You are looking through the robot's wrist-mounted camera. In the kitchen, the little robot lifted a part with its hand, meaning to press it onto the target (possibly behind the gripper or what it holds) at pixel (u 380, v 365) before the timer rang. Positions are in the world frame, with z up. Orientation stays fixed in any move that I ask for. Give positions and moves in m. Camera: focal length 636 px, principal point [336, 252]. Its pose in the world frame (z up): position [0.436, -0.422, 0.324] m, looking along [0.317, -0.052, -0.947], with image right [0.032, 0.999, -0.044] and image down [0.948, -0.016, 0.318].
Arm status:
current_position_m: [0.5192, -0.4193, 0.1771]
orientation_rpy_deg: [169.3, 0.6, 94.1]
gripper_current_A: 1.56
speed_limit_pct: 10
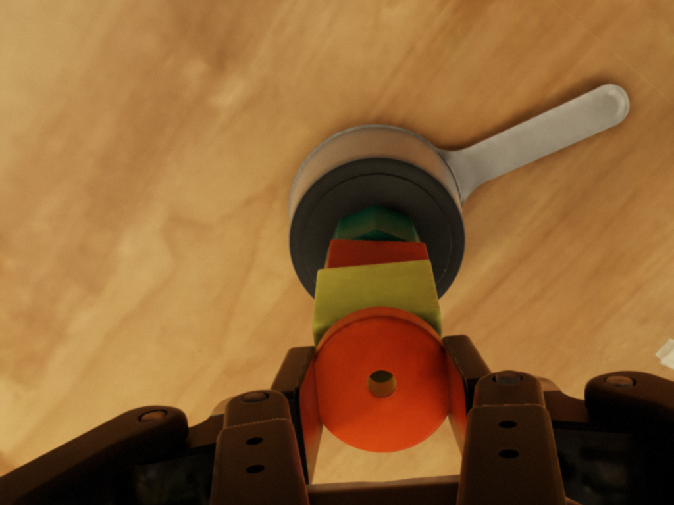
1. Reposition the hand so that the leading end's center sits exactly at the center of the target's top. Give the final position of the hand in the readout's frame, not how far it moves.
[0.5189, -0.4194, 0.1741]
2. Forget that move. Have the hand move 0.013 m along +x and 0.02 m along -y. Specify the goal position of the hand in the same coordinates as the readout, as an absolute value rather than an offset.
[0.5322, -0.4393, 0.1771]
